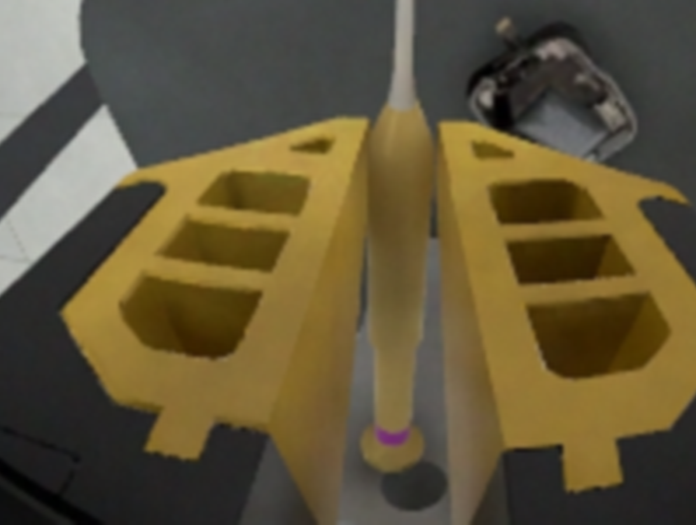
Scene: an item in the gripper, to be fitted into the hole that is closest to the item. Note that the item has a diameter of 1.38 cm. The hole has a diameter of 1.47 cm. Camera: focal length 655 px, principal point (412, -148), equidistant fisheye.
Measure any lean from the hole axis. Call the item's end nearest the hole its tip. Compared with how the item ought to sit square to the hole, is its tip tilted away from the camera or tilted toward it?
Away from the camera
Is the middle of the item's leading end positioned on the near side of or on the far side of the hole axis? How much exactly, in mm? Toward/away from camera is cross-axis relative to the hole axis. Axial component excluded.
Far side, 9.8 mm
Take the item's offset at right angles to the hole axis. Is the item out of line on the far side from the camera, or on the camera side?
On the far side from the camera, 9.8 mm.
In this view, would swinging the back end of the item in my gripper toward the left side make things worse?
No
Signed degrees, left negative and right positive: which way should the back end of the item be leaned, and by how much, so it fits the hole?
-8.5°
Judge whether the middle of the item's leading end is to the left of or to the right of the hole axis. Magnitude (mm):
Left, 1.9 mm
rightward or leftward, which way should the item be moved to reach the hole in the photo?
rightward
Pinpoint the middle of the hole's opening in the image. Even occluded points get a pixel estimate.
(413, 485)
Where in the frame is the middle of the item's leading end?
(392, 449)
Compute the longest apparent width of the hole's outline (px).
68 px
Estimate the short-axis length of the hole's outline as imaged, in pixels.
51 px
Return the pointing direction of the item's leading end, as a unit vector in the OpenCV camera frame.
[-0.03, 0.98, 0.19]
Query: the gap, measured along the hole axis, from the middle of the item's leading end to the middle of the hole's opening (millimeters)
3.4 mm
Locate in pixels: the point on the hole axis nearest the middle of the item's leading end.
(411, 478)
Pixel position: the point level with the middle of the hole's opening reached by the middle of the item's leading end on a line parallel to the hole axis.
(394, 455)
